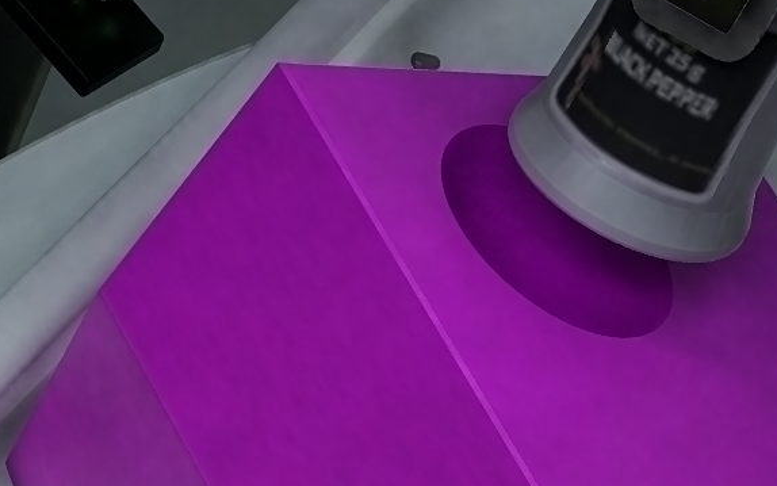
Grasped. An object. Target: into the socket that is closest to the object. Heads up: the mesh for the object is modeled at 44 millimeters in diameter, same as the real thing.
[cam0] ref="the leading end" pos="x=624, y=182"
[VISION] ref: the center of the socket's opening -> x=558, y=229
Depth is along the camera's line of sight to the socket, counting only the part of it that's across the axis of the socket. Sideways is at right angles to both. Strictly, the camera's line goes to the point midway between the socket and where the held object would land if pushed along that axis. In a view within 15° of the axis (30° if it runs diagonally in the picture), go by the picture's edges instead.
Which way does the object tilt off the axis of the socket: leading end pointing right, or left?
right
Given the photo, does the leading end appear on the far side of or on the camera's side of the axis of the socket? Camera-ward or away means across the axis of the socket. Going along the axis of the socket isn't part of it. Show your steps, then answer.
Leading end at x=624, y=182, socket at x=558, y=229
Gap along the axis ≈ 12.7 mm
Pushed straight in, it lands at x=581, y=232
Its miss has a component of 13.4 px away from the camera
Scale that way ≈ 3.03 px/mm
Offset = 13.4 / 3.03 = 4.4 mm
Final answer: far side
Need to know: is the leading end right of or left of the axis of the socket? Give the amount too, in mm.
right, 3.2 mm
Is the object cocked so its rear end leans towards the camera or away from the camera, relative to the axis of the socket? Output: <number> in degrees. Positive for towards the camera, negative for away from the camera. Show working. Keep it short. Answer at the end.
If it were straight, the object would be seen about 60° from end-on
It's seen about 63° from end-on
Its rear end leans 63 - 60 = 3° away from the camera, so its leading end points towards the camera
Final answer: -3
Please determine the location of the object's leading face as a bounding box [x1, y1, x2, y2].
[505, 102, 741, 266]
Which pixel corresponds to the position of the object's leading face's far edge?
x=663, y=139
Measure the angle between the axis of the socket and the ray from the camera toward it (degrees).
59°
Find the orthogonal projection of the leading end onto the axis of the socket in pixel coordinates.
x=601, y=180
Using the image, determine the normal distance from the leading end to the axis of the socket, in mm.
5.5 mm
